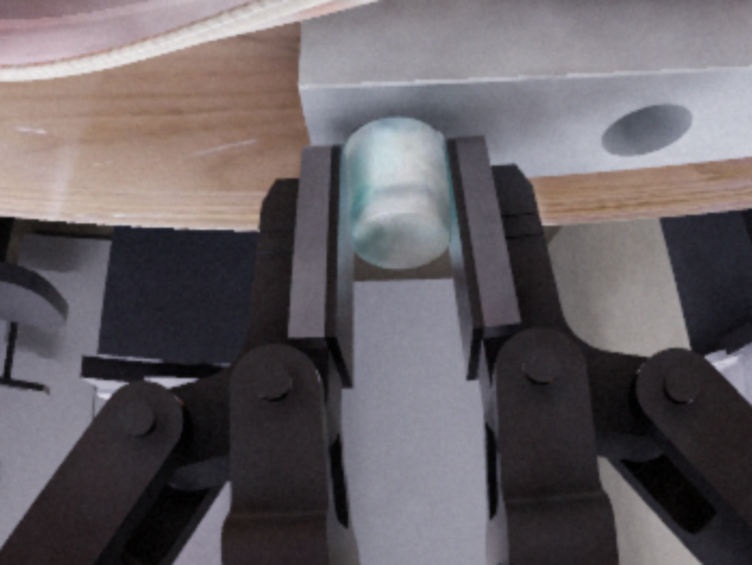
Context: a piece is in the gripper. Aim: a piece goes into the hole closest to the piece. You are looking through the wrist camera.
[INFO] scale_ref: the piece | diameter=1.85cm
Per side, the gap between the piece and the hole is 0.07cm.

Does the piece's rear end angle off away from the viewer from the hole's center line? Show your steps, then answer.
If it were straight, the piece would be seen about 60° from end-on
It's seen about 46° from end-on
Its rear end leans 60 - 46 = 14° toward the viewer, so its leading end points away from the viewer
Answer: No
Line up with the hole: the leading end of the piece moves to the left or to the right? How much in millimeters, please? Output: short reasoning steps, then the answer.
Leading end at (395, 154), hole at (393, 147)
Gap along the axis ≈ 4.2 mm
Pushed straight in, it lands at (393, 134)
Its miss has a component of 1.6 px to the right
Scale that way ≈ 5.33 px/mm
Offset = 1.6 / 5.33 = 0.3 mm
Answer: Left, 0.3 mm
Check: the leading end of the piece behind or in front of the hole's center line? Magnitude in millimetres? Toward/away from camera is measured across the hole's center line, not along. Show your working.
Leading end at (395, 154), hole at (393, 147)
Gap along the axis ≈ 4.2 mm
Pushed straight in, it lands at (393, 134)
Its miss has a component of 12.2 px toward the viewer
Scale that way ≈ 2.76 px/mm
Offset = 12.2 / 2.76 = 4.4 mm
Answer: In front, 4.4 mm
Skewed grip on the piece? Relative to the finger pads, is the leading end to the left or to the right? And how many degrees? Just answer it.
Left, 1°
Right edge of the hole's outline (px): (444, 144)
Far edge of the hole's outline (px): (394, 171)
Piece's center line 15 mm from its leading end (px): (399, 219)
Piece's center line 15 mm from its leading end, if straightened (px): (399, 230)
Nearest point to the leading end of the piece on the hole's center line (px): (394, 166)
